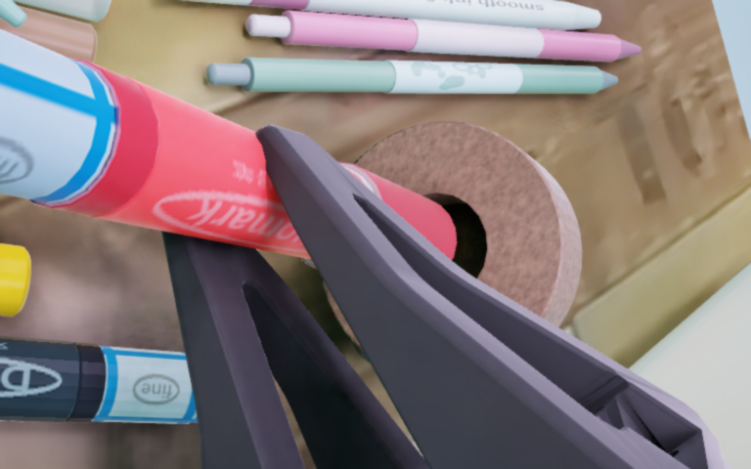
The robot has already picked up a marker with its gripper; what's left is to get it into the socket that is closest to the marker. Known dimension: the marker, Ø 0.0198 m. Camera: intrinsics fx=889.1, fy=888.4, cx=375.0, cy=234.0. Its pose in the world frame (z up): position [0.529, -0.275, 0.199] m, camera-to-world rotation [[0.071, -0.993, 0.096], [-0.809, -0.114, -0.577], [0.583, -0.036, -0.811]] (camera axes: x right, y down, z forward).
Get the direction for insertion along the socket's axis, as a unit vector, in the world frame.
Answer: [0.00, -0.86, -0.51]
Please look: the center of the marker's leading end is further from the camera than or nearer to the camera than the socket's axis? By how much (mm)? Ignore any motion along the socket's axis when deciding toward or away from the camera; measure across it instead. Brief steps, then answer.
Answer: Leading end at [415, 241], socket at [433, 247]
Gap along the axis ≈ 2.3 mm
Pushed straight in, it lands at [419, 242]
Its miss has a component of 15.5 px further from the camera
Scale that way ≈ 4.14 px/mm
Offset = 15.5 / 4.14 = 3.7 mm
=> 3.7 mm further
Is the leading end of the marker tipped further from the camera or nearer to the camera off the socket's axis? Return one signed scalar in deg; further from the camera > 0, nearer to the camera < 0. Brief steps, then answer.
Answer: If it were straight, the marker would be seen about 22° from end-on
It's seen about 21° from end-on
Its tail end leans 22 - 21 = 1° nearer to the camera, so its leading end points further from the camera
=> 1
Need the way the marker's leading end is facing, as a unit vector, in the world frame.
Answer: [0.00, -0.85, -0.53]
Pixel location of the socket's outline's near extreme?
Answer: [484, 263]
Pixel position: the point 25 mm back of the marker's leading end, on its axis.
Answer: [372, 228]
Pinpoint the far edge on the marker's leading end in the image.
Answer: [376, 229]
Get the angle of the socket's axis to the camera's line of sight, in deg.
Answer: 21
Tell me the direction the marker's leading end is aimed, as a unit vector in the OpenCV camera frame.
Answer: [0.38, 0.11, 0.92]
